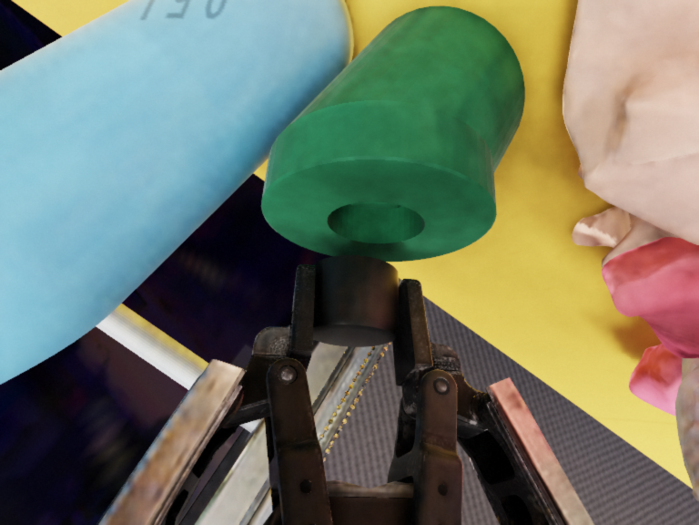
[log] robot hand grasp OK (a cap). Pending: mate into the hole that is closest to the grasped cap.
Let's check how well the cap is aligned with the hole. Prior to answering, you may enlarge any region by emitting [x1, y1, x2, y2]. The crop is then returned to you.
[270, 160, 490, 380]
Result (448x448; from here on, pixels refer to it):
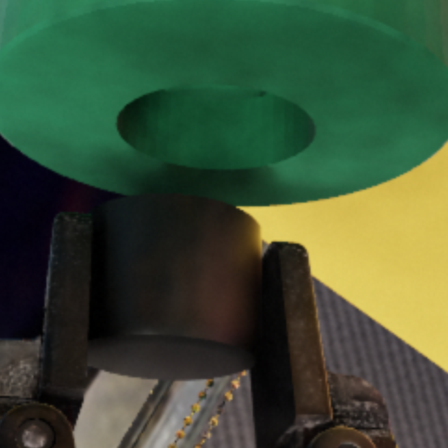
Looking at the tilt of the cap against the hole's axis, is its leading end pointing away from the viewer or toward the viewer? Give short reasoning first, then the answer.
Leading end at x=170, y=231
20 mm back along its center line: x=166, y=325
If it were straight, that would be at x=164, y=326
The difference has a component of 1.7 px toward the viewer
At about 0.89 px/mm, that's 1.7 / 0.89 = 1.9 mm
Its back end leans asin(1.9 / 20) = 5° that way, so its leading end points away from the viewer
Answer: away
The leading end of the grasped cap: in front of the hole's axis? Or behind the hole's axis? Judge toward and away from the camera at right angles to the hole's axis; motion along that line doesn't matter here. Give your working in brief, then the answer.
Leading end at x=170, y=231, hole at x=214, y=132
Gap along the axis ≈ 15.6 mm
Pushed straight in, it lands at x=175, y=162
Its miss has a component of 32.7 px away from the viewer
Scale that way ≈ 1.97 px/mm
Offset = 32.7 / 1.97 = 16.6 mm
Answer: behind
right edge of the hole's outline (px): x=314, y=137
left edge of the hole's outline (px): x=116, y=126
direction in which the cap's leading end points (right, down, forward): [0.05, -0.91, 0.41]
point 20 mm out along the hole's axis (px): x=210, y=230
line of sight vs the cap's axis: 67°
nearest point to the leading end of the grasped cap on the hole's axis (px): x=211, y=207
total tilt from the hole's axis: 6°
